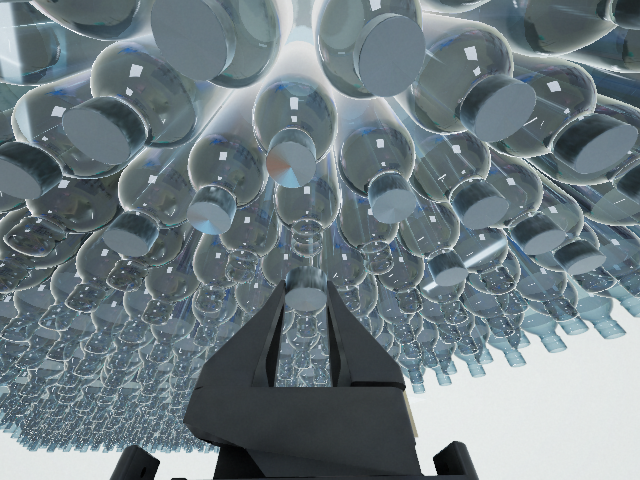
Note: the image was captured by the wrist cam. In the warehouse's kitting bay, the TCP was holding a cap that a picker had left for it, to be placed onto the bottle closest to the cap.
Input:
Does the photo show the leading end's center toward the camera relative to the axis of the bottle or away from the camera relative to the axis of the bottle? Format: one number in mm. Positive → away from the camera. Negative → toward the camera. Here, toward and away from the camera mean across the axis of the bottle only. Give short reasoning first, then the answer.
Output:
Leading end at (306, 278), bottle at (307, 247)
Gap along the axis ≈ 28.0 mm
Pushed straight on, it lands at (306, 248)
Its miss has a component of 1.7 px away from the camera
Scale that way ≈ 0.89 px/mm
Offset = 1.7 / 0.89 = 1.9 mm
=> +1.9

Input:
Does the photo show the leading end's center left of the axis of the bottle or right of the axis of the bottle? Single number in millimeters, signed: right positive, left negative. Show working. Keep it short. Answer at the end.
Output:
Leading end at (306, 278), bottle at (307, 247)
Gap along the axis ≈ 28.0 mm
Pushed straight on, it lands at (306, 248)
Its miss has a component of 0.4 px left
Scale that way ≈ 1.31 px/mm
Offset = 0.4 / 1.31 = 0.3 mm
=> -0.3

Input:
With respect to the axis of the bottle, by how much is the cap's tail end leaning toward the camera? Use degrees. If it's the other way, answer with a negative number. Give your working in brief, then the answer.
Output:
If it were straight, the cap would be seen about 54° from end-on
It's seen about 54° from end-on
Its tail end leans 54 - 54 = 0°
=> 0

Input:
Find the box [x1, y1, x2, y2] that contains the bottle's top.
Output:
[290, 235, 322, 257]

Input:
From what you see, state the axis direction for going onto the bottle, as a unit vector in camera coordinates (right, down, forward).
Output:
[-0.04, -0.71, 0.70]

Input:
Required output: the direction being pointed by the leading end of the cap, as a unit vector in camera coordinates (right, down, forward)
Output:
[-0.02, -0.71, 0.71]

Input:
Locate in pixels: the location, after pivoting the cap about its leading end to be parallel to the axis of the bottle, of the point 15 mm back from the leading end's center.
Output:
(306, 297)
